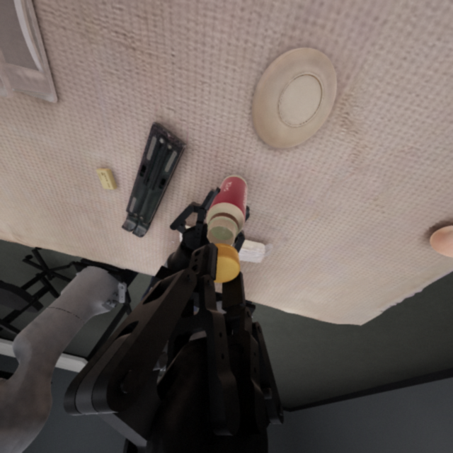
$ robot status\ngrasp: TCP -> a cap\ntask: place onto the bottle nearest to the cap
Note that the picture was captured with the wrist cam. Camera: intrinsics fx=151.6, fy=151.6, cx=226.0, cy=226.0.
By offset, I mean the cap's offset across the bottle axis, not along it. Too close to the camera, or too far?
Too far.
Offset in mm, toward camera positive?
-7 mm
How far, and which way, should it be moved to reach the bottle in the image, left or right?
4 mm left
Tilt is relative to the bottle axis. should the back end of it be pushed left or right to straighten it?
left
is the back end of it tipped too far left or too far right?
right
